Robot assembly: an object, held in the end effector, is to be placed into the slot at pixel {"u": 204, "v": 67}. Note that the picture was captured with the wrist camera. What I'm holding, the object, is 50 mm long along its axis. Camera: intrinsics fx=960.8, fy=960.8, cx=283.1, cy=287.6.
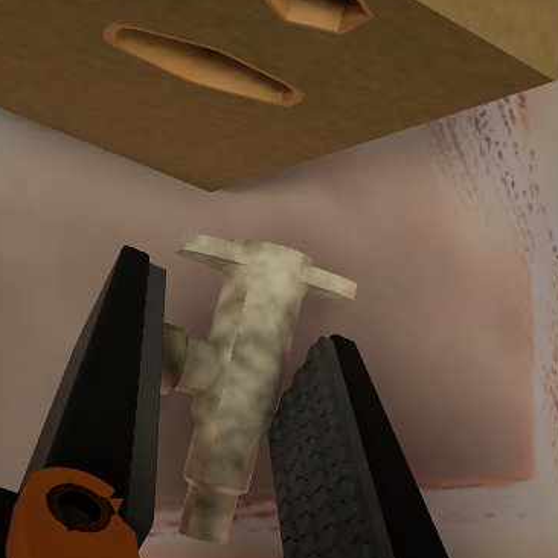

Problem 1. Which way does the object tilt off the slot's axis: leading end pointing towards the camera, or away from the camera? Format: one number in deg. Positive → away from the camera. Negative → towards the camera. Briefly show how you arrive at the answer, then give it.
If it were straight, the object would be seen about 76° from end-on
It's seen about 78° from end-on
Its tail end leans 78 - 76 = 2° away from the camera, so its leading end points towards the camera
=> -2
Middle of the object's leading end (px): [271, 252]
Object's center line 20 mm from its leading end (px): [244, 364]
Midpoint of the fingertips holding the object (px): [216, 354]
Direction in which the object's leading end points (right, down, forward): [0.23, -0.96, 0.17]
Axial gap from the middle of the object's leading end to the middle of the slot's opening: 30.6 mm
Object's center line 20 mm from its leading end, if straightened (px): [244, 363]
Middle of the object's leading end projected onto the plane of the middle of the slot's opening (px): [309, 92]
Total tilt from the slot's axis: 2°
